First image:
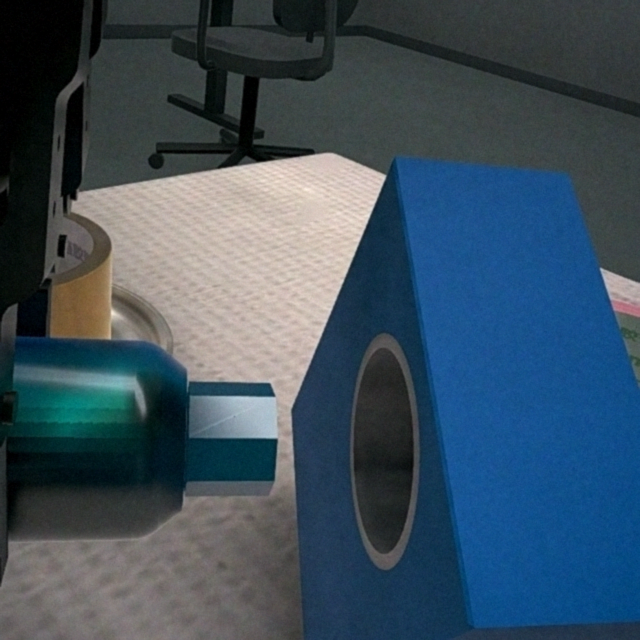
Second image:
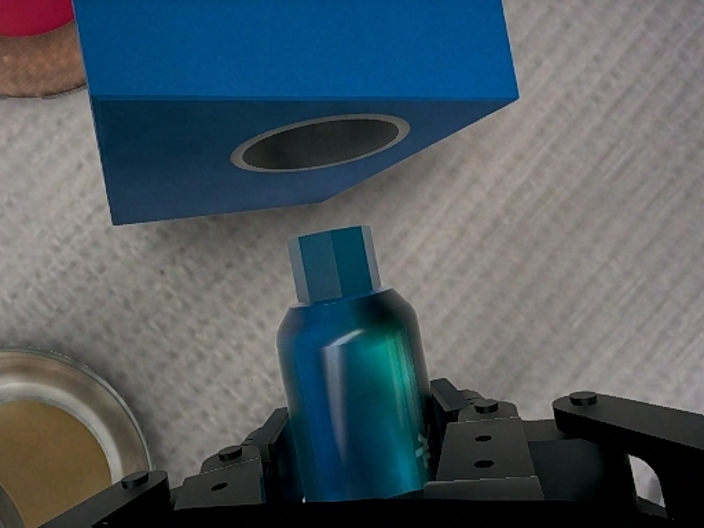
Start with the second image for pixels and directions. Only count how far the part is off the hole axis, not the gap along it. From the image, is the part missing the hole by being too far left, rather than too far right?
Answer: Yes

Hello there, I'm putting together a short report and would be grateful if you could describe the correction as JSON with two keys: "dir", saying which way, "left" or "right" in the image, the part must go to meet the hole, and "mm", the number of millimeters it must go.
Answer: {"dir": "right", "mm": 2.4}
